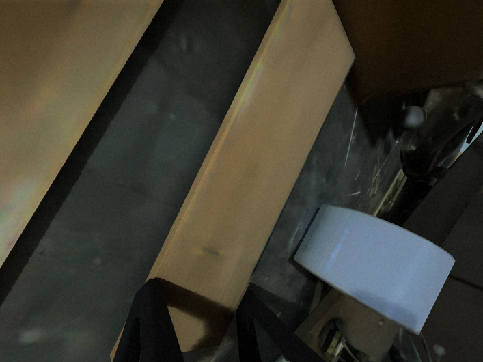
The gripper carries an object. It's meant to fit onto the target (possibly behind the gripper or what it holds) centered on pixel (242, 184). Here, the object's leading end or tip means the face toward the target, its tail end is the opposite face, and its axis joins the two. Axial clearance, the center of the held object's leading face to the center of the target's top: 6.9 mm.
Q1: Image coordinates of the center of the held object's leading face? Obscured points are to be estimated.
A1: [250, 180]
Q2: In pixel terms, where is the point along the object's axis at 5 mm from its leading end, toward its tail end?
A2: [256, 182]
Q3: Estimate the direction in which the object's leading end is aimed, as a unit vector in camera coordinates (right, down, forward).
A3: [-0.58, -0.27, 0.77]
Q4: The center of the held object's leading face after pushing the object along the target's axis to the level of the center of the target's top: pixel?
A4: [244, 178]
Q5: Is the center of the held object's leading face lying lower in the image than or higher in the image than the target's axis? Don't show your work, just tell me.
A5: higher
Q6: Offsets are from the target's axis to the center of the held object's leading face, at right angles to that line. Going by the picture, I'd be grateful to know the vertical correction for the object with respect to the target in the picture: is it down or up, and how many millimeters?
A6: Down, 4 mm
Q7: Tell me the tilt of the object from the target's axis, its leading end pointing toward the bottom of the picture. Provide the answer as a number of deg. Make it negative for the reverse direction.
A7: 1
